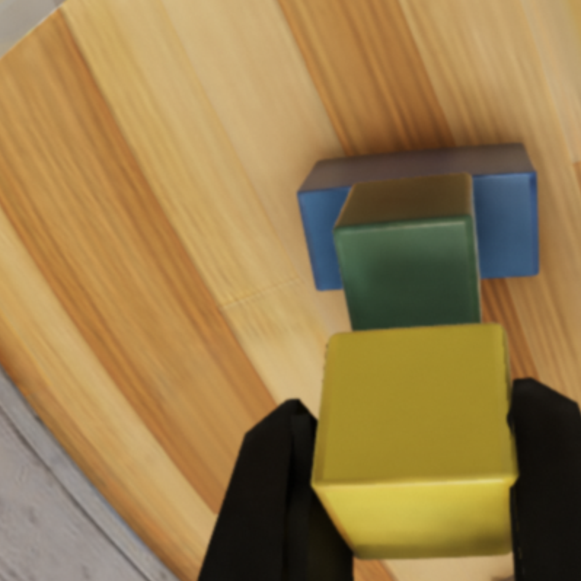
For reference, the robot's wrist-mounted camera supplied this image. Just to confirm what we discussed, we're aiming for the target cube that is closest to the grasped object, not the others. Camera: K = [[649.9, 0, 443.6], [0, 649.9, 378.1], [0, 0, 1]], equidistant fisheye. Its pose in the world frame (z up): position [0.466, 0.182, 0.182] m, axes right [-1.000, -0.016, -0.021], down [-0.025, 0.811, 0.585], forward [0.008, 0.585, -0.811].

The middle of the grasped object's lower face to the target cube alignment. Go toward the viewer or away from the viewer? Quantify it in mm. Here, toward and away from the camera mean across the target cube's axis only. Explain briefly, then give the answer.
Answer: Leading end at [424, 378], target cube at [409, 287]
Gap along the axis ≈ 27.0 mm
Pushed straight on, it lands at [430, 305]
Its miss has a component of 15.1 px away from the viewer
Scale that way ≈ 4.09 px/mm
Offset = 15.1 / 4.09 = 3.7 mm
Final answer: Toward, 3.7 mm
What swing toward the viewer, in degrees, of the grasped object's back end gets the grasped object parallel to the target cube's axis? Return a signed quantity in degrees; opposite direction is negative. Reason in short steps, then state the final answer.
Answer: If it were straight, the grasped object would be seen about 36° from end-on
It's seen about 54° from end-on
Its back end leans 54 - 36 = 18° away from the viewer, so its leading end points toward the viewer
Final answer: +18
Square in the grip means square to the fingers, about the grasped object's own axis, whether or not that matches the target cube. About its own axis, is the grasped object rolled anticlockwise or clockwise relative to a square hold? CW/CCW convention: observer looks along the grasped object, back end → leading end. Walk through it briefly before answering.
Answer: Across its leading end, its midline runs from [344, 383] to [507, 373]
Square in the fingers, that would run from [346, 387] to [506, 368]
So it's rolled about 6° clockwise
Final answer: Clockwise
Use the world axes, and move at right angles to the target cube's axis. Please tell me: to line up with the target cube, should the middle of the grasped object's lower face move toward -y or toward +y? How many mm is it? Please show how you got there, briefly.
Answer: Move to the right ≈ -4.9 mm, along [-1.00, 0.10, 0.00]
Move away from the viewer ≈ -3.7 mm, along [0.10, 1.00, 0.00]
y: -4.9 × 0.1 + -3.7 × 1.0 = -4.2 mm
Final answer: -y, 4.2 mm
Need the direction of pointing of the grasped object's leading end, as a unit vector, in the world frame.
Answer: [0.03, -0.31, -0.95]
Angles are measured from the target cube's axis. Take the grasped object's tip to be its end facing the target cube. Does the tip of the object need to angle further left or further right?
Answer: Further right
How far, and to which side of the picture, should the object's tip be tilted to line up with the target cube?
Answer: 4° to the right
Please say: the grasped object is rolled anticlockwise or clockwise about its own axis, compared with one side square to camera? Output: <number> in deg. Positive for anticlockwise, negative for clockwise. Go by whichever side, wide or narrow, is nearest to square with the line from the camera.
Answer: +7
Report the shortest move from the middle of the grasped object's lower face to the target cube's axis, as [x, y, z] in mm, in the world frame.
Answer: [4.5, -4.2, 0.0]
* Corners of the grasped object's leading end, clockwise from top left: [325, 329], [506, 318], [507, 419], [359, 426]
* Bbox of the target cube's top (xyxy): [330, 215, 482, 352]
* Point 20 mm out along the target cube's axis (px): [402, 337]
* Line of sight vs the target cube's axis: 28 degrees
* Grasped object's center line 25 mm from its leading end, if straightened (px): [417, 475]
